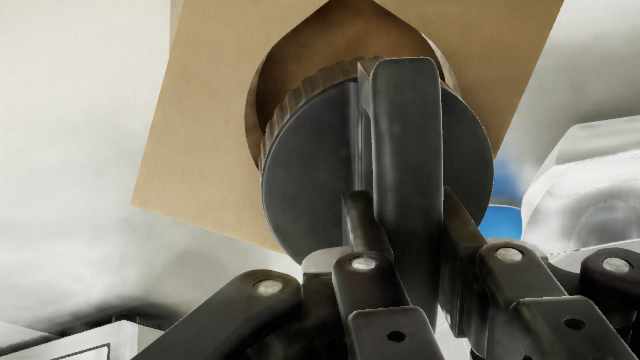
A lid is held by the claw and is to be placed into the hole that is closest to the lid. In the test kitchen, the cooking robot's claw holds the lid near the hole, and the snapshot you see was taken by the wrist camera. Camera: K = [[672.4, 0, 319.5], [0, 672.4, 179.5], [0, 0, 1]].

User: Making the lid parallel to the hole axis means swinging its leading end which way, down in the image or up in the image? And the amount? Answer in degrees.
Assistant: 5° down

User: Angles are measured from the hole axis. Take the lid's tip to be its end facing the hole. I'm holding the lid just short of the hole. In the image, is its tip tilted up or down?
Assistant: Up

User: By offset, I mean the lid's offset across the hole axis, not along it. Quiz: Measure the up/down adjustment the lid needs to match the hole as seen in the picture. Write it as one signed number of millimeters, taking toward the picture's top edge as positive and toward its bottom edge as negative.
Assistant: +10.5 mm

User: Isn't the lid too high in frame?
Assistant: No

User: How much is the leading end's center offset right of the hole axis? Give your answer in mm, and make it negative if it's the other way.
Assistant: 4.7

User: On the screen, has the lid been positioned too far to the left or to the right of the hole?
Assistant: It has been positioned too far to the right.

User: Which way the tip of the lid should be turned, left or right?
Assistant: It should be turned to the right.

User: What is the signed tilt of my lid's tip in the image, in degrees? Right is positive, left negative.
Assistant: -7°
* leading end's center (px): (368, 162)
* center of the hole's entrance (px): (352, 122)
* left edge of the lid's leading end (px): (258, 166)
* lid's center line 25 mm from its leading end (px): (382, 195)
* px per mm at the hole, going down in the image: 3.0
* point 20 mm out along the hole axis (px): (354, 137)
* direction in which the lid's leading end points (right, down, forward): [-0.09, -0.39, 0.92]

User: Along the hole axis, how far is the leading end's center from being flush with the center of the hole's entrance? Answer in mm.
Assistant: Hard to tell when looking along the axis: roughly 0 to 19 mm. A side view would help.
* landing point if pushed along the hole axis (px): (366, 152)
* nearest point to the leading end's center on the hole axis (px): (353, 130)
